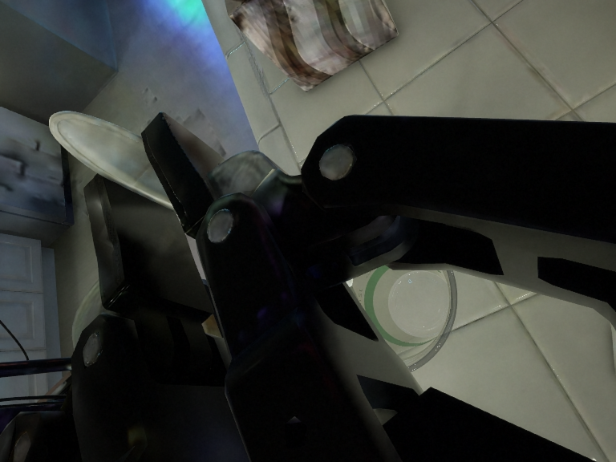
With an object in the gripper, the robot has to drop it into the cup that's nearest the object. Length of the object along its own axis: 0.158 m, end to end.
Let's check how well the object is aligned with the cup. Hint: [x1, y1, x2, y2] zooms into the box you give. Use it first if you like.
[260, 100, 530, 370]
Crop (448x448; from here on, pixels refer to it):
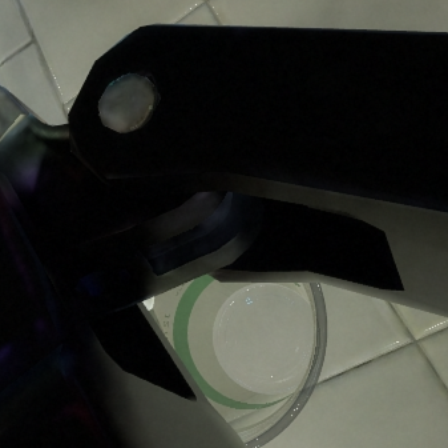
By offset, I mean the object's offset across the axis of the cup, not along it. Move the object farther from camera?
No
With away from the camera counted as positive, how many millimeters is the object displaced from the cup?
2 mm
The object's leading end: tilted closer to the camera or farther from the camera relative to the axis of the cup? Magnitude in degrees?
Hard to tell from this view: somewhere between 1° closer and 28° farther. A closer look or another angle would help.
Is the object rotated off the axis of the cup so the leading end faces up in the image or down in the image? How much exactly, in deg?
Unclear from this view: somewhere between 9° up and 20° down. I'd look again from closer, or from another side.
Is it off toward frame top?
Yes
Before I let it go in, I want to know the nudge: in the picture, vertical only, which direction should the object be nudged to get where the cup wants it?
Down
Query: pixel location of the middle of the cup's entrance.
(186, 321)
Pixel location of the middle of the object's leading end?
(147, 310)
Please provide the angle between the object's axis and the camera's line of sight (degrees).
24°
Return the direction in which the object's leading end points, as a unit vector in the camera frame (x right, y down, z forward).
[0.44, 0.33, 0.84]
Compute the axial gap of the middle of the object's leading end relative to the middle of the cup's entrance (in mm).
29 mm
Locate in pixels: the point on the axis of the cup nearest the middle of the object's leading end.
(153, 314)
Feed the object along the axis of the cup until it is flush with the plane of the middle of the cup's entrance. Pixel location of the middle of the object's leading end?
(181, 317)
